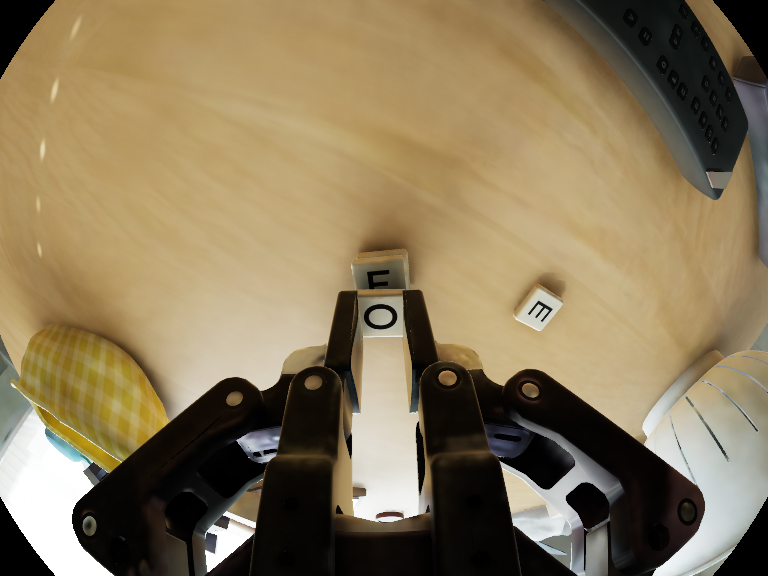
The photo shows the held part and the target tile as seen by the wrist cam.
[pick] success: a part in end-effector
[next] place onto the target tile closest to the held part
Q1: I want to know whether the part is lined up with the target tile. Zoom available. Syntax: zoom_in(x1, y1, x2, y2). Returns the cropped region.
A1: zoom_in(320, 240, 460, 380)
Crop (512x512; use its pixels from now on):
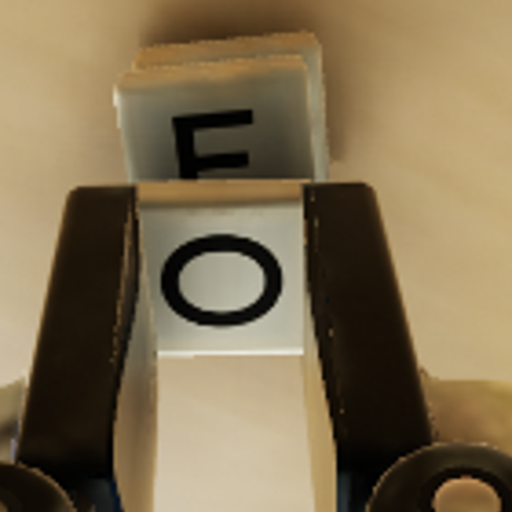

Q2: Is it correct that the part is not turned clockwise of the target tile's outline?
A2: No

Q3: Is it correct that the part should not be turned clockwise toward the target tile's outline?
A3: Yes

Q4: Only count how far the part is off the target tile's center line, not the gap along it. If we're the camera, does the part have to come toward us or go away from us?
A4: toward us

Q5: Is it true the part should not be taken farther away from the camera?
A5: Yes
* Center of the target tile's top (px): [219, 162]
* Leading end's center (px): [222, 259]
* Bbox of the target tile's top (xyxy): [110, 66, 320, 251]
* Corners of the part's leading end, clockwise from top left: [121, 177], [319, 174], [313, 332], [132, 335]
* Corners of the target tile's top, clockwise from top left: [110, 86], [309, 66], [320, 234], [138, 251]
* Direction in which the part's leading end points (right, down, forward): [-0.02, -0.49, 0.87]
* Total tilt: 1°
